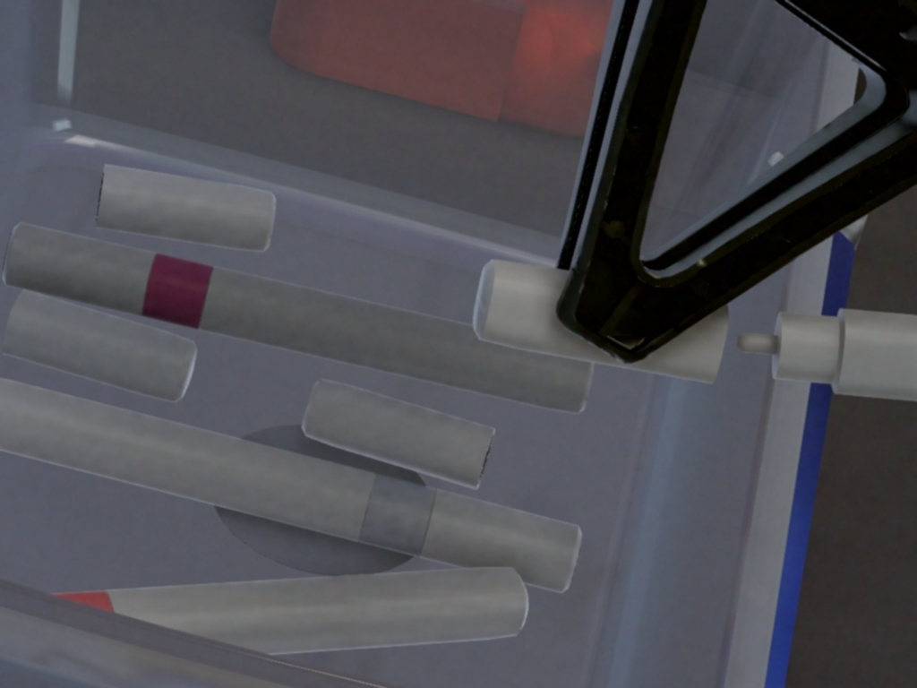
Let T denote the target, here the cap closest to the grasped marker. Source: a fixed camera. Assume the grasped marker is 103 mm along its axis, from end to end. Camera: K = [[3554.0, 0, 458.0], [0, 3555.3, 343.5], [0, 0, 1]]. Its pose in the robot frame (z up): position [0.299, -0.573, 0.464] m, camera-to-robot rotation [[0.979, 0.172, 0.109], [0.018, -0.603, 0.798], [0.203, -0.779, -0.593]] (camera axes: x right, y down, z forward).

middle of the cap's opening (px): [717, 341]
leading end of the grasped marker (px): [736, 341]
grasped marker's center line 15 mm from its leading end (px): [833, 350]
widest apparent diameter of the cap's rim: 71 px
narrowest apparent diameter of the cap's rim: 13 px
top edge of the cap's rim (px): [723, 305]
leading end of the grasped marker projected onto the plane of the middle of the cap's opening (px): [718, 338]

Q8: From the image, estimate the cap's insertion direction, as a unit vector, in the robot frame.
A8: [-1.00, 0.00, 0.00]

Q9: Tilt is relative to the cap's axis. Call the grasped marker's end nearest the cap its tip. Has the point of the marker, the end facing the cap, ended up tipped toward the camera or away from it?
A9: Away from it

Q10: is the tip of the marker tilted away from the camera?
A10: yes

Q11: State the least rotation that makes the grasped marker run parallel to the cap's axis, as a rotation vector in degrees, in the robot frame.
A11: [0, 7, 1]

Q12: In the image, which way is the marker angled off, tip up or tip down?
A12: Tip down

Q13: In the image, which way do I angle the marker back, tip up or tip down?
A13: Tip up
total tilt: 7°
